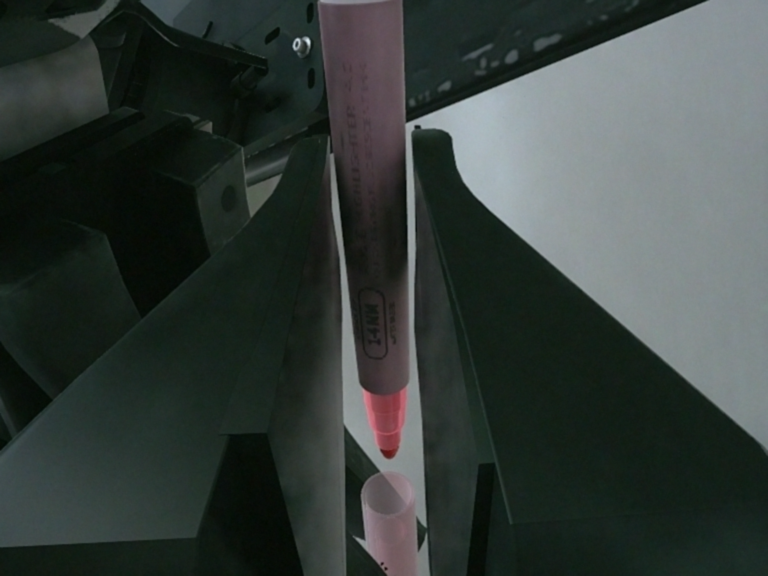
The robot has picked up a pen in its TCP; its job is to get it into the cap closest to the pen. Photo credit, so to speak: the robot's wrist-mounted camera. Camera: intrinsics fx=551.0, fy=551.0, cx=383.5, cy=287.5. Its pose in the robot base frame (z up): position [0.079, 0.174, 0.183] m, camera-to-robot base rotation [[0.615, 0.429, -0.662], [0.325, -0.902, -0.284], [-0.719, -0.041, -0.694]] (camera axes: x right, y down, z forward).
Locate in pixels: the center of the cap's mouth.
[388, 493]
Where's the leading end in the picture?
[388, 458]
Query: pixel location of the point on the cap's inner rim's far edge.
[386, 473]
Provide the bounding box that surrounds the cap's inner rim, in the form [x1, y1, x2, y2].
[365, 473, 411, 514]
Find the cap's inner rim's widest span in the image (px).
46 px
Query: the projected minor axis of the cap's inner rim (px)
40 px
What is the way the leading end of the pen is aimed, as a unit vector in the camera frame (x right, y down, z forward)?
[0.05, 0.83, 0.56]
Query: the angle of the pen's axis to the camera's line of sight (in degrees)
38.8 degrees
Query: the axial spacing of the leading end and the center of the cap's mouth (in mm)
2.9 mm
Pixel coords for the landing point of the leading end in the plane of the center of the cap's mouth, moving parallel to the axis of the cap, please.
[389, 465]
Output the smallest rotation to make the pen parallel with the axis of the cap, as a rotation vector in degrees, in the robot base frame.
[1, 0, -1]
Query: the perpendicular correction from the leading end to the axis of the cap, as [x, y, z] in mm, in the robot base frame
[6.0, -2.4, 4.5]
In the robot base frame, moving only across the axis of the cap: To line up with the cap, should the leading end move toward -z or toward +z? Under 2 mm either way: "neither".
+z
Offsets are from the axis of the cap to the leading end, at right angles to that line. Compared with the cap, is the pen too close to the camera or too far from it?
Too far
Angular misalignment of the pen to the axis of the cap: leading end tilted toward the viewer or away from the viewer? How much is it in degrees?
Toward, 1.0 degrees
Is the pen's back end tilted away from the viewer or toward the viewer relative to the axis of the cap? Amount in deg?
Away, 1.0 degrees
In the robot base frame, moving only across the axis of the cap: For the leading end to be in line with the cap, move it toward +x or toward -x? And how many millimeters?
+x, 6.0 mm
